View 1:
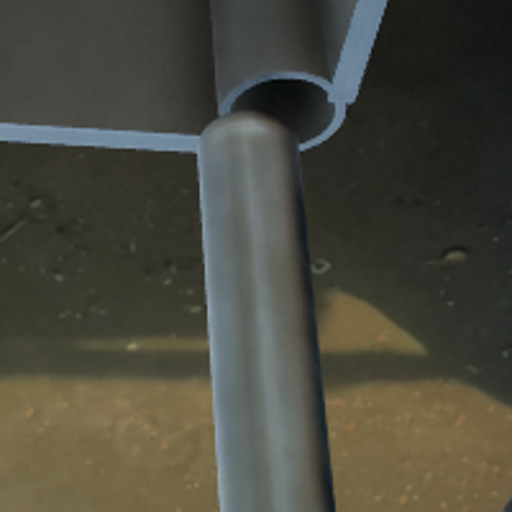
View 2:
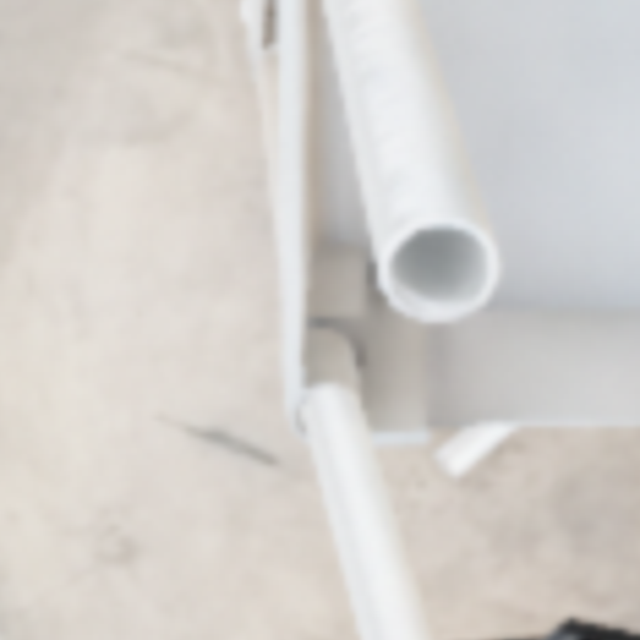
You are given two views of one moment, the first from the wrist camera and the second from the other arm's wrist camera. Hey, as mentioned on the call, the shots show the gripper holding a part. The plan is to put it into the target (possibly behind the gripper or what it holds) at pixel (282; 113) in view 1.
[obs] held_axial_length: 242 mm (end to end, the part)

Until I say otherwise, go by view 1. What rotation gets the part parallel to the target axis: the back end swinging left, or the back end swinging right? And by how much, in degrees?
Left, 0.3 deg
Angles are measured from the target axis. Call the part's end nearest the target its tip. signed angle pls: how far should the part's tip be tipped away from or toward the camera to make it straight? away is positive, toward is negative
-3.9°
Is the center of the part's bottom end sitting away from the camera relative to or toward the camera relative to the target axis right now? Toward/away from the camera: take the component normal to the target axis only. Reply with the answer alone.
Toward
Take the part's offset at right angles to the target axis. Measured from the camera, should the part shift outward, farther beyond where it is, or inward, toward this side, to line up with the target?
Outward
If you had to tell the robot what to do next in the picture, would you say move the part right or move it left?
I'd say move it right.
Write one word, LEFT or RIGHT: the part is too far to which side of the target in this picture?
LEFT
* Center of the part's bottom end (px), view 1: (247,144)
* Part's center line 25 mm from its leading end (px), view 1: (259,281)
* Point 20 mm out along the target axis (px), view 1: (292,225)
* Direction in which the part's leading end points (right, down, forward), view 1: [-0.04, -0.81, 0.59]
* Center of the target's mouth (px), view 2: (325,415)
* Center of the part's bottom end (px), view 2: (331,409)
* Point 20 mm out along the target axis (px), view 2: (330,456)
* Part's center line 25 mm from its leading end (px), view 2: (346,460)
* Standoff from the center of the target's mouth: 6.9 mm
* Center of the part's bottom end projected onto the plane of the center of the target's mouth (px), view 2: (329,395)
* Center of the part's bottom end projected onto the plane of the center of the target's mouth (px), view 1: (244,106)
